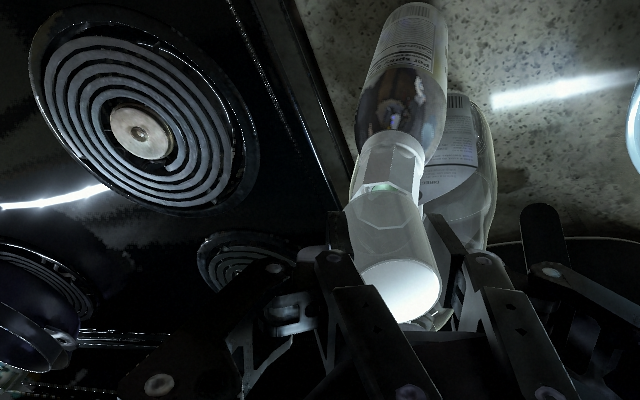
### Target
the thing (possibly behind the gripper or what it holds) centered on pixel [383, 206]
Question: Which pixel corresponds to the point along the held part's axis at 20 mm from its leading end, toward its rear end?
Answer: [386, 255]

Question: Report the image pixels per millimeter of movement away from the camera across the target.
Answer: 1.6

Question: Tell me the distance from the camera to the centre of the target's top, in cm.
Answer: 18.6 cm

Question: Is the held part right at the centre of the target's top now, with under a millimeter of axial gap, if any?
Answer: no

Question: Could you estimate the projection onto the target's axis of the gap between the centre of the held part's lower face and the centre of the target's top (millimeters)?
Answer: 10

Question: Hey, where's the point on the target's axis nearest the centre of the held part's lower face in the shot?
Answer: [380, 222]

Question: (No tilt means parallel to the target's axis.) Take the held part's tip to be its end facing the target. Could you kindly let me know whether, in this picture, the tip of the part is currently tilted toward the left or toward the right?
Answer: The tip is tilted toward the left.

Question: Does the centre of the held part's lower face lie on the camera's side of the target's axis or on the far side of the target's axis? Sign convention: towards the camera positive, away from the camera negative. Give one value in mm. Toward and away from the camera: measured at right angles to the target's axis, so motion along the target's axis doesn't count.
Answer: -2

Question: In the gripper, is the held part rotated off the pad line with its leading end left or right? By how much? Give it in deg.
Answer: 0 deg

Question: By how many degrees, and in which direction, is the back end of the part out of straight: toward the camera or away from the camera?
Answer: 10°, toward the camera
